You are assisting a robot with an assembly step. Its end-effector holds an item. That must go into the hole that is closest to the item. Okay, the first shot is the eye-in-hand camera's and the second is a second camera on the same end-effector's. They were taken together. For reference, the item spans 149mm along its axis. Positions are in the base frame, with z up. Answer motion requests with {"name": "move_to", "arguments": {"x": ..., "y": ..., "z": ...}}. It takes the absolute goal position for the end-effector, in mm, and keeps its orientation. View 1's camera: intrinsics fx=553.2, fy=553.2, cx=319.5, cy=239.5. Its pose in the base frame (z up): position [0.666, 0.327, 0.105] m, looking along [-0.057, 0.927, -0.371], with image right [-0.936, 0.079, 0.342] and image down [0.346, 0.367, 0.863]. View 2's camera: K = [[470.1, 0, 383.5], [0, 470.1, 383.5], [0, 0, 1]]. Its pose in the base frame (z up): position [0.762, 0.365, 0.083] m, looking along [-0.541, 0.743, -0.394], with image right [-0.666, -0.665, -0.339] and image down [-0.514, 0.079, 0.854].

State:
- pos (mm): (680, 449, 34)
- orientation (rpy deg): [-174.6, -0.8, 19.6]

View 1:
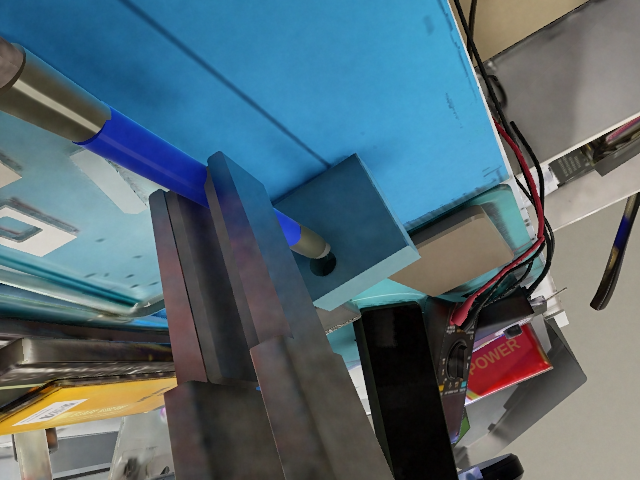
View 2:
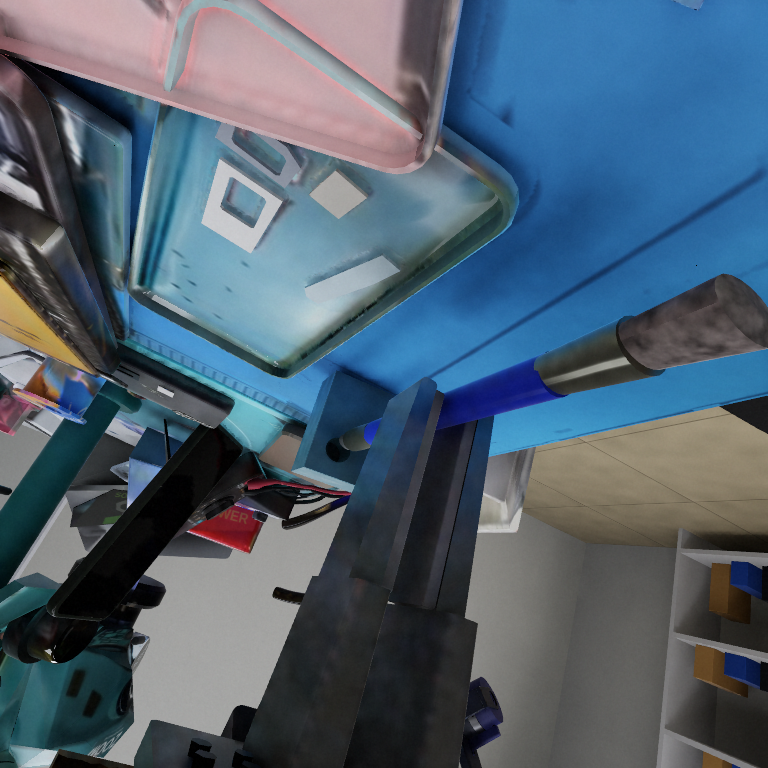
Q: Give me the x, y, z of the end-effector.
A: (680, 449, 34)

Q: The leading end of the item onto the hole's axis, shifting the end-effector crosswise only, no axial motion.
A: {"name": "move_to", "arguments": {"x": 682, "y": 450, "z": 38}}
